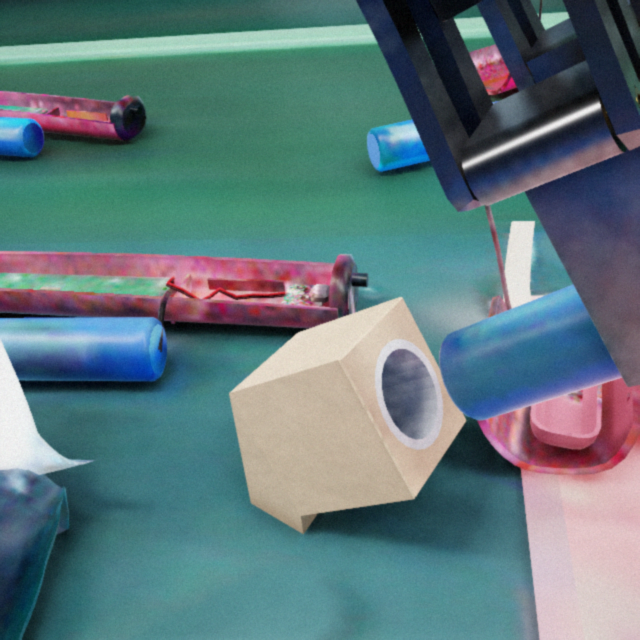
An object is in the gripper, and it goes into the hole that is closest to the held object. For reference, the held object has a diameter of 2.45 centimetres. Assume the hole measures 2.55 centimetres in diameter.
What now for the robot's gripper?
Swing the object's rear end 5° down in the image and 3° closer to the camera, pivoting on its leading end. Shift the object 0.0007 m down in the image and 0.0024 m closer to the camera. Then slide it straight in.
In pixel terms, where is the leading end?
(461, 377)
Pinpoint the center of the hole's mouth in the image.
(410, 393)
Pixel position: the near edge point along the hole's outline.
(383, 400)
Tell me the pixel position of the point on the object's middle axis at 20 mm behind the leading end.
(528, 354)
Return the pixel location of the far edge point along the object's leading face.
(481, 373)
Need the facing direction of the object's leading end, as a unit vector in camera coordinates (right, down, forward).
[-0.74, 0.34, 0.58]
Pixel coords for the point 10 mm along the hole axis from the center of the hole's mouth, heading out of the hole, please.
(440, 386)
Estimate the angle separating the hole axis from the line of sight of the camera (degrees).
56
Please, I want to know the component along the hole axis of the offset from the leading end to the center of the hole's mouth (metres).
0.0156
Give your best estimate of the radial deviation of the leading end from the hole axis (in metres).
0.0025
